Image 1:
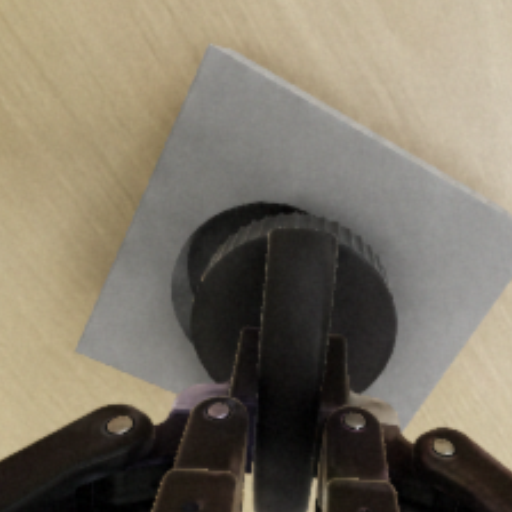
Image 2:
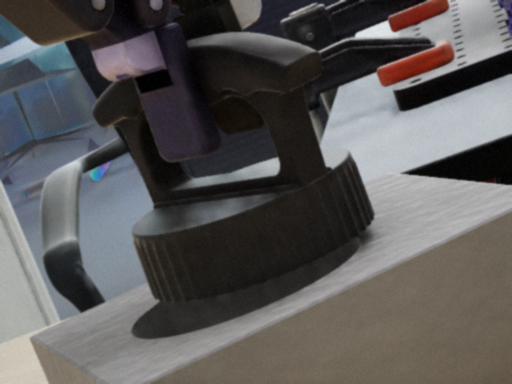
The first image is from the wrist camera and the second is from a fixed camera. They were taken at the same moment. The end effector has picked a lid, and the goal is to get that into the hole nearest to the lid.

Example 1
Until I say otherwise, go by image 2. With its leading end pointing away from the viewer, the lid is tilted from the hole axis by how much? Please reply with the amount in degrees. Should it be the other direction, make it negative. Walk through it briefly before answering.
If it were straight, the lid would be seen about 79° from end-on
It's seen about 78° from end-on
Its rear end leans 79 - 78 = 1° toward the viewer, so its leading end points away from the viewer
So: +1
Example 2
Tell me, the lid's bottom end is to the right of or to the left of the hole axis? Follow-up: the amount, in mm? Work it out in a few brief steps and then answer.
Leading end at (263, 254), hole at (244, 285)
Gap along the axis ≈ 5.0 mm
Pushed straight in, it lands at (269, 270)
Its miss has a component of 28.8 px to the right
Scale that way ≈ 3.44 px/mm
Offset = 28.8 / 3.44 = 8.4 mm
So: 8.4 mm right
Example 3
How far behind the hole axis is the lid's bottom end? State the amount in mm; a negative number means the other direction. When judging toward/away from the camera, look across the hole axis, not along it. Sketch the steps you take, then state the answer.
Image 2: leading end at (263, 254), hole at (244, 285)
Image 1: leading end at (297, 303), hole at (268, 296)
Let g be the gap along the axis, d the offset away from image 2's camera, and s the offset to the right in image 2
s ≈ 8.4 mm
In image 2 it looks 6.3 mm out along the axis: 0.98 g + 0.2 d = 6.3
In image 1 it looks 0.3 mm out along the axis: 0.41 g - 0.8 d + 0.44 s = 0.3
Solving: g = 5.0 mm, d = 6.8 mm
So: +6.8
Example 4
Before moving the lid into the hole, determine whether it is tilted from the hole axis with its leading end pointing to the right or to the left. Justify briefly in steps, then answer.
Leading end at (263, 254)
30 mm back along its center line: (228, 159)
If it were straight, that would be at (225, 160)
The difference has a component of 2.7 px to the right
At about 3.46 px/mm, that's 2.7 / 3.46 = 0.8 mm
Its rear end leans asin(0.8 / 30) = 2° that way, so its leading end points to the left
So: left
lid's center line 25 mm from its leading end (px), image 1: (294, 338)
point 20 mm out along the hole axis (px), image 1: (263, 320)
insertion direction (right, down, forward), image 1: [-0.04, -0.35, 0.93]
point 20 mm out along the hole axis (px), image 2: (219, 222)
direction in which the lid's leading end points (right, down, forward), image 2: [0.34, 0.92, 0.18]
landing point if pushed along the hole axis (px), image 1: (297, 297)
